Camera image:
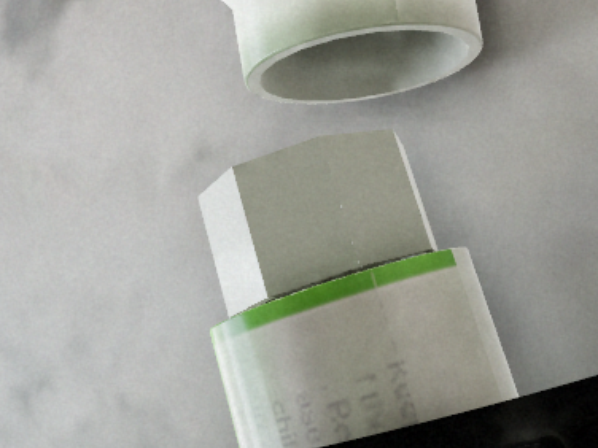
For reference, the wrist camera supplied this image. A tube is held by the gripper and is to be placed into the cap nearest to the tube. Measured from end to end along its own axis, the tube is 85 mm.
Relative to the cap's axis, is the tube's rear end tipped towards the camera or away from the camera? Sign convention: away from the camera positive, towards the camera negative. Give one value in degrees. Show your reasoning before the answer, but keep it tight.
If it were straight, the tube would be seen about 80° from end-on
It's seen about 76° from end-on
Its rear end leans 80 - 76 = 4° towards the camera, so its leading end points away from the camera
=> -4
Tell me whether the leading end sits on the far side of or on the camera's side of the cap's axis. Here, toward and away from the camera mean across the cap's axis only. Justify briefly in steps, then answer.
Leading end at (305, 169), cap at (365, 69)
Gap along the axis ≈ 11.6 mm
Pushed straight in, it lands at (290, 72)
Its miss has a component of 8.9 px towards the camera
Scale that way ≈ 2.52 px/mm
Offset = 8.9 / 2.52 = 3.5 mm
=> Camera's side
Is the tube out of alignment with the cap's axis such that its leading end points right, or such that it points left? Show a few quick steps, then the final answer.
Leading end at (305, 169)
20 mm back along its center line: (357, 344)
If it were straight, that would be at (332, 350)
The difference has a component of 26.3 px right
At about 9.37 px/mm, that's 26.3 / 9.37 = 2.8 mm
Its rear end leans asin(2.8 / 20) = 8° that way, so its leading end points left
=> Left
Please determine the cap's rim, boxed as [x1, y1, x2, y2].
[260, 30, 468, 100]
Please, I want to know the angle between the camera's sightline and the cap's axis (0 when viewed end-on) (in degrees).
73
